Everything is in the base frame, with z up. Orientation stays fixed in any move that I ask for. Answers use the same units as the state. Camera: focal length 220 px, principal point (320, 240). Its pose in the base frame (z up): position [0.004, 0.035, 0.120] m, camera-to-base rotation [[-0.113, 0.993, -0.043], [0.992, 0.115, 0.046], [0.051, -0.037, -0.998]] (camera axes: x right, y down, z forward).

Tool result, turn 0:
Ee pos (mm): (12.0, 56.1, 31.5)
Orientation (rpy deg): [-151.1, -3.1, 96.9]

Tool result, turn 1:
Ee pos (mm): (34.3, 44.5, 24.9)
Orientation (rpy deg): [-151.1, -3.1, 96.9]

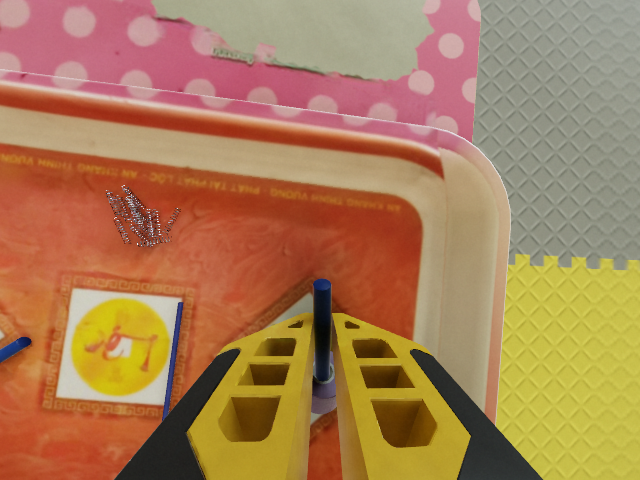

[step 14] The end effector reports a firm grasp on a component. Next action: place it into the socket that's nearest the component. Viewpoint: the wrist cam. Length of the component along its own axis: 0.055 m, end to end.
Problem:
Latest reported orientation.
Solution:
[-151.1, -3.1, 96.9]

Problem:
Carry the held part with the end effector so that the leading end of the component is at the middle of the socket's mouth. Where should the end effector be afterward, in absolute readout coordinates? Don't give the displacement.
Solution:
(34.4, 44.7, 22.0)

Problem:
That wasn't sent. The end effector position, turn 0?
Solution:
(12.0, 56.1, 31.5)
